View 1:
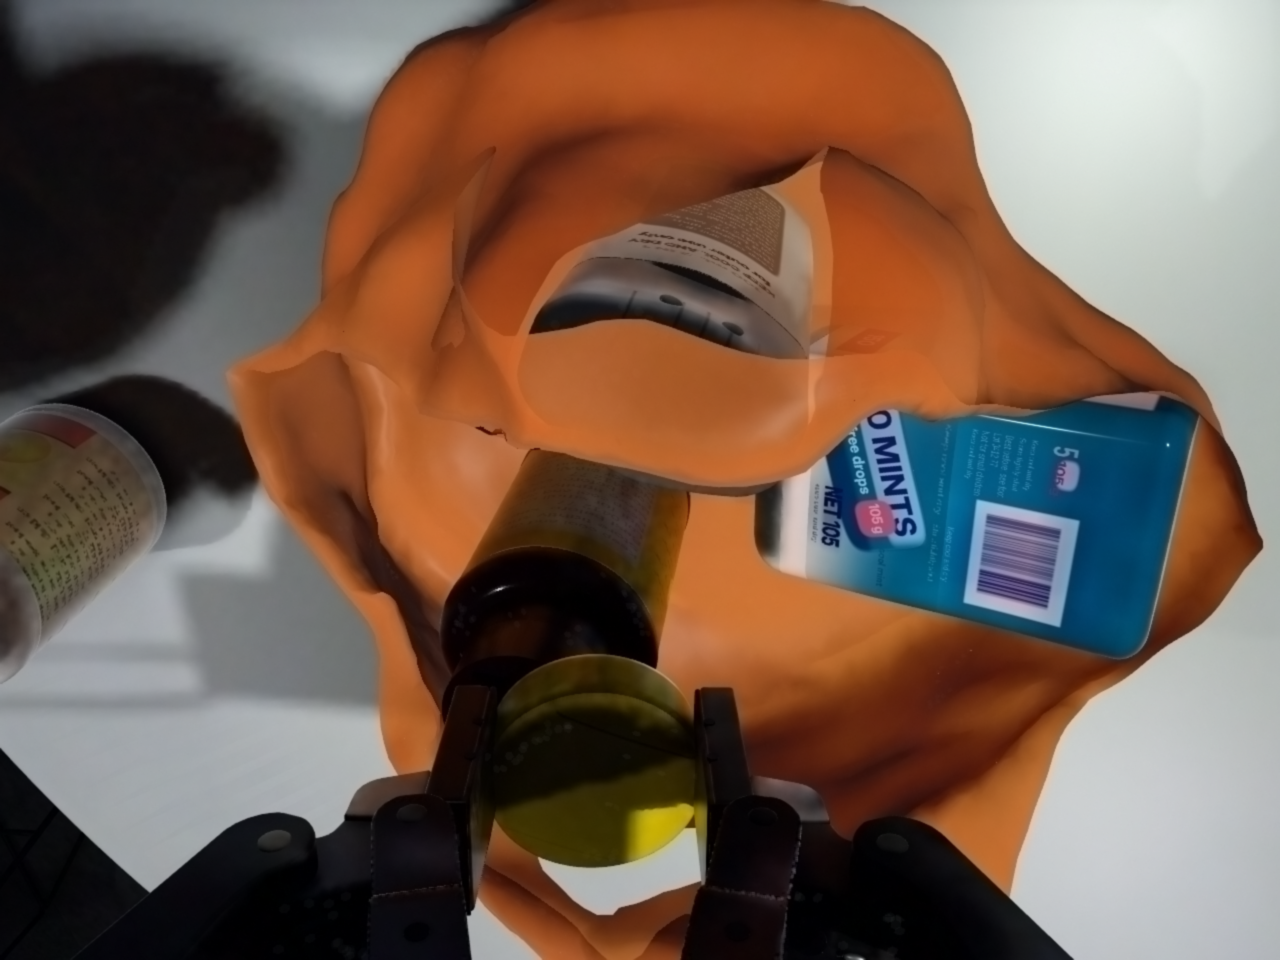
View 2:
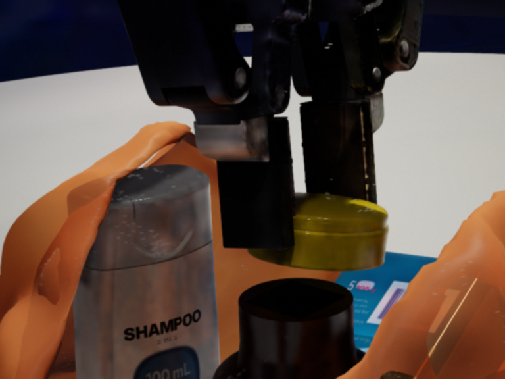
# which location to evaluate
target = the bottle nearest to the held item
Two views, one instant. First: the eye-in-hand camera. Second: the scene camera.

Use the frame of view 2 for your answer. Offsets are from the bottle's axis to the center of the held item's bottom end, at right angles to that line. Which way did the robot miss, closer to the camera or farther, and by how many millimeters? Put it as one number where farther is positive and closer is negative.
+16 mm
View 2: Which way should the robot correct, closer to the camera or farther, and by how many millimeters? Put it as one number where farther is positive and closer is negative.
-16 mm
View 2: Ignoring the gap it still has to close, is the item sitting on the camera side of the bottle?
No
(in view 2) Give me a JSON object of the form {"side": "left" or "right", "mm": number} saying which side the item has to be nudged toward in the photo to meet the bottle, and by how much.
{"side": "left", "mm": 6}
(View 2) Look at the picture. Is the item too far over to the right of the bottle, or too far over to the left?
right
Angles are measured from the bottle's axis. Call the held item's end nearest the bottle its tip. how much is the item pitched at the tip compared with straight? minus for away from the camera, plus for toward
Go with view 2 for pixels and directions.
+9°
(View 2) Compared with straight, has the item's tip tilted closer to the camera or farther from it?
Closer to the camera.
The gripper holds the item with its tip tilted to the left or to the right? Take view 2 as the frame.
The tip is tilted to the left.
